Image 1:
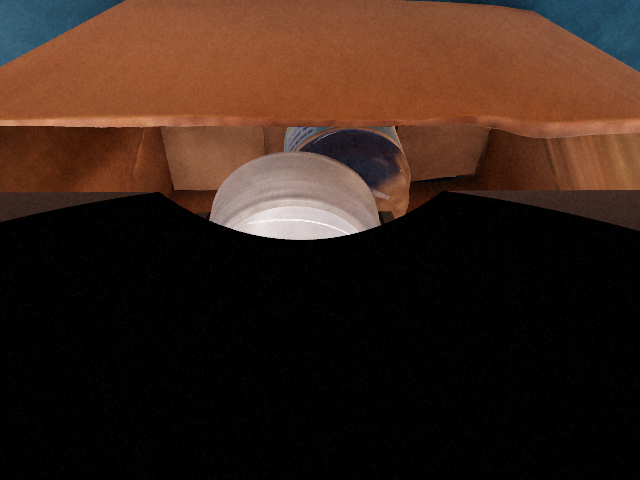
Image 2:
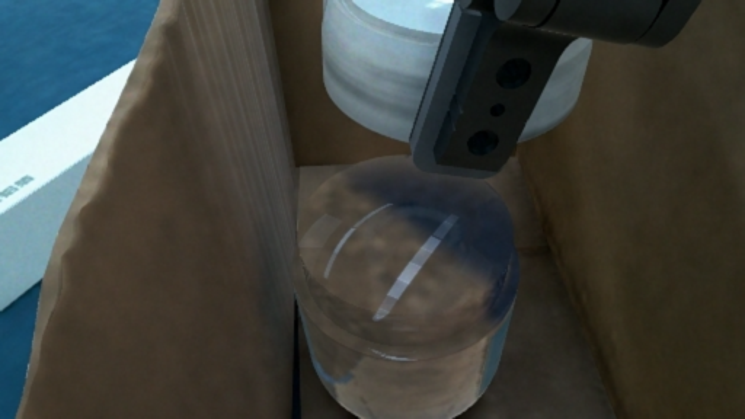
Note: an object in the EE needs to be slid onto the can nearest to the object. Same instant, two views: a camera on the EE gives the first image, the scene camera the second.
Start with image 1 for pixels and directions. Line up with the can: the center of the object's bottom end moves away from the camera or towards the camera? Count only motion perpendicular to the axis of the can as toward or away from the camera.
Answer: away
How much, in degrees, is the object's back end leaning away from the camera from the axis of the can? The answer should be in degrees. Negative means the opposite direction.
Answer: -3
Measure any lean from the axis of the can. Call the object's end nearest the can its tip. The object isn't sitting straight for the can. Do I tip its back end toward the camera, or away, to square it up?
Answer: Away
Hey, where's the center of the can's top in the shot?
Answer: (349, 205)
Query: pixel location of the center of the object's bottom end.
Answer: (295, 224)
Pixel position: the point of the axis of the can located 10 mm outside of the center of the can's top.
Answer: (351, 218)
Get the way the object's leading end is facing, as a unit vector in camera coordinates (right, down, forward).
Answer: [-0.04, -0.67, 0.74]
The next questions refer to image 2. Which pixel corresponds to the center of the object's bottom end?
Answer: (448, 71)
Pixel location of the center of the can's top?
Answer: (404, 223)
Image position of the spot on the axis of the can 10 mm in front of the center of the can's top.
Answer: (404, 199)
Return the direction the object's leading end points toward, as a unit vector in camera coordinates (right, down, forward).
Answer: [0.00, 0.71, 0.71]
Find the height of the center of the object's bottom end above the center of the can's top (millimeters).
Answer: 31.5 mm
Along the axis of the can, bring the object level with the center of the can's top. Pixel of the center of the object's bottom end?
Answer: (443, 157)
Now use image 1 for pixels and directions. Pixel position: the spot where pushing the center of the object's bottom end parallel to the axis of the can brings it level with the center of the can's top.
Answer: (295, 181)
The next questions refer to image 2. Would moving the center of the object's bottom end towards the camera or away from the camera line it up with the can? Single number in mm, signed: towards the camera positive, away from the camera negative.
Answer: 30.3
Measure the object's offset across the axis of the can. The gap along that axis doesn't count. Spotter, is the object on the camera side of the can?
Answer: No
